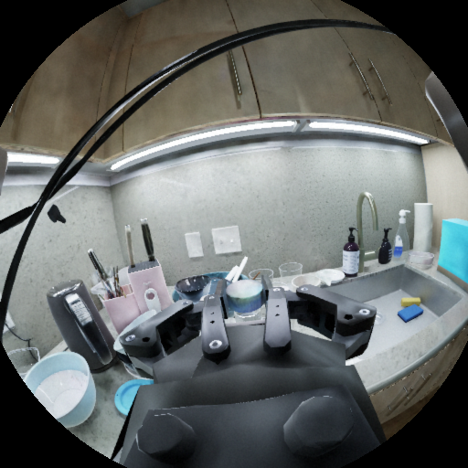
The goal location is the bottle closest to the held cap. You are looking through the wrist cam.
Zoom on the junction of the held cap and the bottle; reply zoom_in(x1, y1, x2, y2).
zoom_in(210, 250, 310, 350)
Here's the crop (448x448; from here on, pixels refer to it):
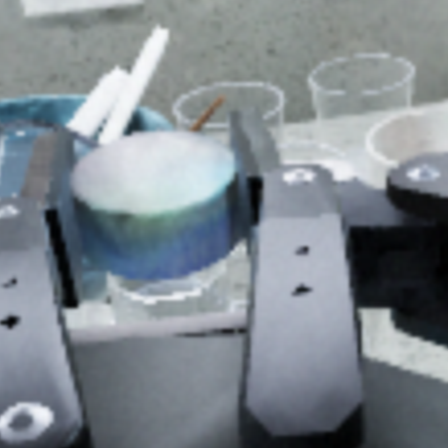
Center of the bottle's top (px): [165, 266]
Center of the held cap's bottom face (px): [161, 231]
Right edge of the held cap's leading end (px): [244, 219]
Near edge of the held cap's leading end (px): [168, 281]
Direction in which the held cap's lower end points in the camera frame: [0.13, 0.97, 0.22]
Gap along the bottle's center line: 19 mm
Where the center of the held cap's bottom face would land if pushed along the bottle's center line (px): [171, 304]
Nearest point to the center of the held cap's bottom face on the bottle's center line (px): [155, 195]
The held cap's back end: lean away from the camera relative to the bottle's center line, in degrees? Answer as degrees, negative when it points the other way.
-3
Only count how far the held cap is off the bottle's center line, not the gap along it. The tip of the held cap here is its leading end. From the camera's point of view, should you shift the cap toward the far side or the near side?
The far side
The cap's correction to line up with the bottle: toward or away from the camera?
Away
